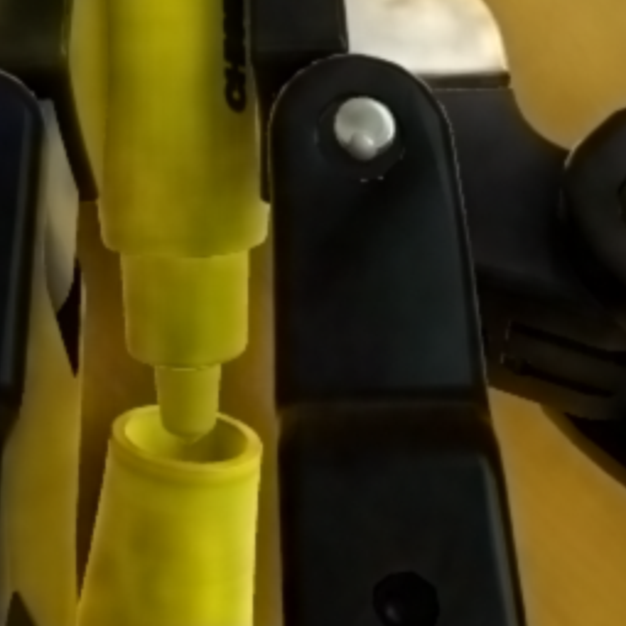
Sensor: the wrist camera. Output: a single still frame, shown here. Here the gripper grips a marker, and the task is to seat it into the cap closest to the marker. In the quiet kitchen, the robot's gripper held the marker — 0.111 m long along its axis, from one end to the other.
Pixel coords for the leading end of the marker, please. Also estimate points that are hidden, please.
(189, 445)
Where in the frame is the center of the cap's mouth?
(186, 435)
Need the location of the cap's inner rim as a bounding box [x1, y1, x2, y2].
[125, 409, 247, 463]
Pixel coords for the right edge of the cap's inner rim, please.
(248, 443)
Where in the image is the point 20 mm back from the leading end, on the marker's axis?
(184, 229)
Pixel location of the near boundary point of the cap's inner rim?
(183, 462)
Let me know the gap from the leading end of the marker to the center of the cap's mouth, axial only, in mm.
2.5 mm
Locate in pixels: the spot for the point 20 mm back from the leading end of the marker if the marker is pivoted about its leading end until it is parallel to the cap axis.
(214, 232)
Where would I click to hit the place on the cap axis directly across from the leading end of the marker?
(189, 410)
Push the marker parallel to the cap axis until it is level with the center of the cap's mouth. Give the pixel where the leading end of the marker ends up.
(185, 472)
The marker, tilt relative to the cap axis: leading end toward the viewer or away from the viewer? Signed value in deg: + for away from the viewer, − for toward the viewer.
-1
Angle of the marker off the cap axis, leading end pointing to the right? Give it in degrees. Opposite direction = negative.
8
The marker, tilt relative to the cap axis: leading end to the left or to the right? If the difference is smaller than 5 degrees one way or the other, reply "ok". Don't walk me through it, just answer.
right
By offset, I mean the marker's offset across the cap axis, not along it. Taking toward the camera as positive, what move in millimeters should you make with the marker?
-8.5 mm
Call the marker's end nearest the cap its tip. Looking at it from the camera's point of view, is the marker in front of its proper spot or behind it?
front
